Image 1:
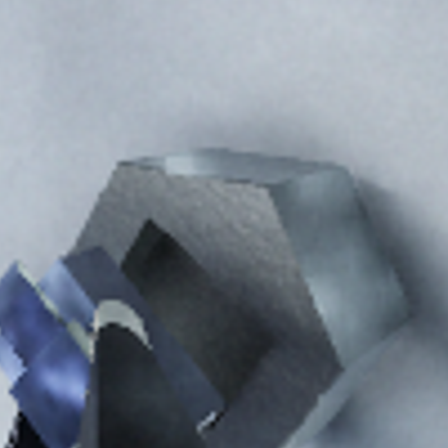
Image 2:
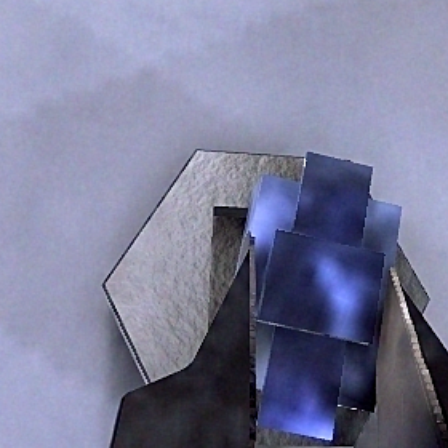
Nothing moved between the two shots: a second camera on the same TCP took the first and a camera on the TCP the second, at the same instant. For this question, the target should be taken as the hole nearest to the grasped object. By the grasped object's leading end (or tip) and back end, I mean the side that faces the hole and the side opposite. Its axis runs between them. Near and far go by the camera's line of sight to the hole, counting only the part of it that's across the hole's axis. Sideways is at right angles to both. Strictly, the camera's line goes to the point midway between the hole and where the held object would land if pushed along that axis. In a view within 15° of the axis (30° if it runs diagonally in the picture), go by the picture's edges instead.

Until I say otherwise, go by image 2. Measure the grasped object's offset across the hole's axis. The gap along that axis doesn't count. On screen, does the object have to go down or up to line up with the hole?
Up
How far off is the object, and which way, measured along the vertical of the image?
3 mm toward the bottom
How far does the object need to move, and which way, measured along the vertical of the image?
3 mm toward the top
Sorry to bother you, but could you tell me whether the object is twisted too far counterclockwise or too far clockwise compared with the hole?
Clockwise
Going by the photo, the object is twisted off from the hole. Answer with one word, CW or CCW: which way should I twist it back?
CCW
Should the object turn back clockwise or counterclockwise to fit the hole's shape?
counterclockwise
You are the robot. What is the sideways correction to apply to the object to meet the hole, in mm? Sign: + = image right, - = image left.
-1 mm
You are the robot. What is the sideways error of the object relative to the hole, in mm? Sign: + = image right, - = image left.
+1 mm
